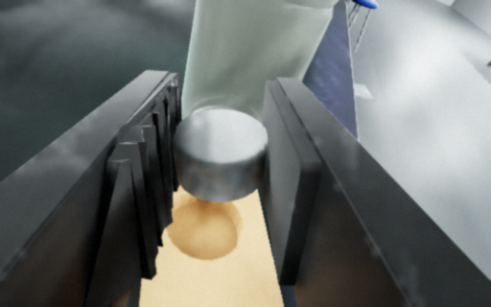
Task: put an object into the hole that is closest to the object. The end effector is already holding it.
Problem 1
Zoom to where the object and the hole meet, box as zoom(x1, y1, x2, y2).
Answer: zoom(0, 17, 290, 307)
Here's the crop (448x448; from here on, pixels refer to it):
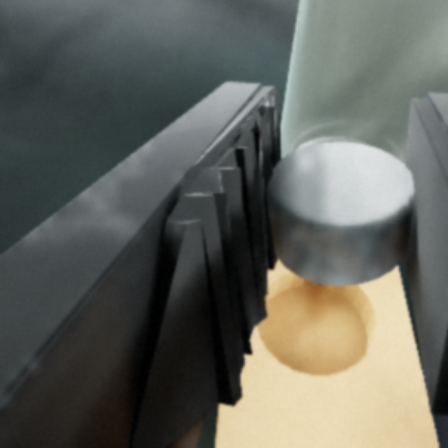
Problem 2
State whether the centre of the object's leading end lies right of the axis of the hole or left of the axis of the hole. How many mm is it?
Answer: left, 0.9 mm
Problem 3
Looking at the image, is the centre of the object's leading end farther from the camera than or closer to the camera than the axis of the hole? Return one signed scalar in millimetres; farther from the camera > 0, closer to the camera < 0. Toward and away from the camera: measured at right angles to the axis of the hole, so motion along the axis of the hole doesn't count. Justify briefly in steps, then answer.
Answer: Bottom at [341, 238], hole at [318, 316]
Gap along the axis ≈ 34.3 mm
Pushed straight in, it lands at [309, 331]
Its miss has a component of 16.8 px closer to the camera
Scale that way ≈ 3.66 px/mm
Offset = 16.8 / 3.66 = 4.6 mm
So: -4.6
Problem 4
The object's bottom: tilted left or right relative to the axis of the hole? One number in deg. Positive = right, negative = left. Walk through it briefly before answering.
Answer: Bottom at [341, 238]
10 mm back along its center line: [342, 195]
If it were straight, that would be at [354, 201]
The difference has a component of 13.2 px left
At about 5.86 px/mm, that's 13.2 / 5.86 = 2.3 mm
Its back end leans asin(2.3 / 10) = 13° that way, so its bottom points right
So: 13
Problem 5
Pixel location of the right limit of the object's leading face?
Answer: [407, 249]
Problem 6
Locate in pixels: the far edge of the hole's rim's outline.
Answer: [334, 271]
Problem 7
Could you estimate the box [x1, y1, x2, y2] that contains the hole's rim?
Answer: [256, 267, 376, 375]
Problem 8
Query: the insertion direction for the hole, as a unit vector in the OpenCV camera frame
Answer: [-0.28, 0.69, 0.67]
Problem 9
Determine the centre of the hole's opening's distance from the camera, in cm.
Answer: 11.0 cm
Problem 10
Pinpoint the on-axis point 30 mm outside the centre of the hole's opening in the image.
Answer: [346, 238]
